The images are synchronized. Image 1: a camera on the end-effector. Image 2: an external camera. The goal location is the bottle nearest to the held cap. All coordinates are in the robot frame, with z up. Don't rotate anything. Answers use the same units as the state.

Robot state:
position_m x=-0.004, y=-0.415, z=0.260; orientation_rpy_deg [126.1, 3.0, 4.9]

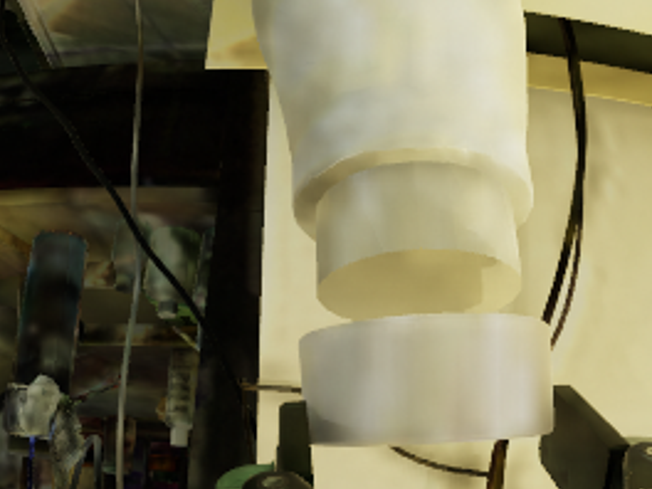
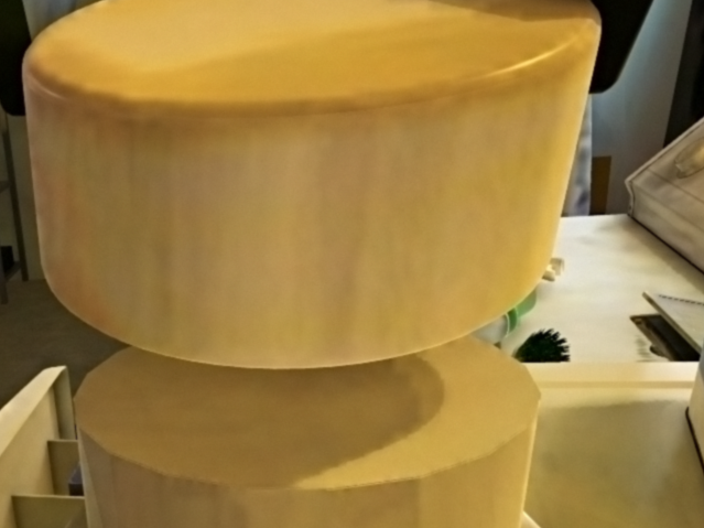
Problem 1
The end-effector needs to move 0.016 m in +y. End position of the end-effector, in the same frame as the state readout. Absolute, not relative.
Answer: x=-0.004, y=-0.399, z=0.260
